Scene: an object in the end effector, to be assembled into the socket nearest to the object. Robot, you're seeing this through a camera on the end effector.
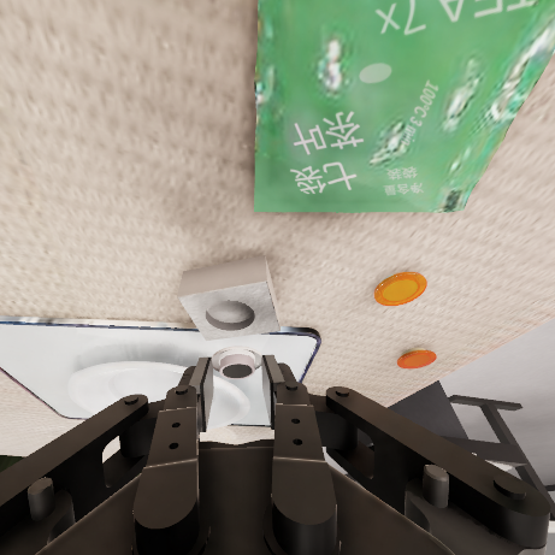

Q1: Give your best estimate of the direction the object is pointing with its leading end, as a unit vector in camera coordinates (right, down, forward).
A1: [-0.04, -0.73, 0.68]
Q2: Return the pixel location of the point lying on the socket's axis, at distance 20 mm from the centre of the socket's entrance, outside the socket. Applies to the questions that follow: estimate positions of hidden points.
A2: (228, 344)
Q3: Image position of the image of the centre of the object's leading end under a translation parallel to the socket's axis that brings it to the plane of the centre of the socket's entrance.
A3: (237, 322)
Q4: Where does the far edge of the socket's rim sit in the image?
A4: (229, 330)
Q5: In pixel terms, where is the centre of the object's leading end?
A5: (236, 354)
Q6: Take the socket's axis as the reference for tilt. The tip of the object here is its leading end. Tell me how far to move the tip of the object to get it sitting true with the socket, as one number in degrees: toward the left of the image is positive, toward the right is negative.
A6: -3.7°
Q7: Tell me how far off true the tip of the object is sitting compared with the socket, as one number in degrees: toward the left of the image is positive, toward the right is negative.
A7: 3.7°
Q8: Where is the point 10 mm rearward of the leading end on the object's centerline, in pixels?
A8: (237, 370)
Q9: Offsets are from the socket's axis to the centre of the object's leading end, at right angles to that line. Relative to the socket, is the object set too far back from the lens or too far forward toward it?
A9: Too far back from the lens, 5.3 mm.
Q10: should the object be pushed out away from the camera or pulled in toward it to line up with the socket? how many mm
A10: pulled in toward the camera, 5.3 mm
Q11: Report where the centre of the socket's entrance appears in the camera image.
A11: (230, 316)
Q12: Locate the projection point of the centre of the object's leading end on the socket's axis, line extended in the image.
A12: (228, 348)
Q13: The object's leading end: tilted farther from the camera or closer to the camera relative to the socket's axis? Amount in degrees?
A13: Farther, 0.3 degrees
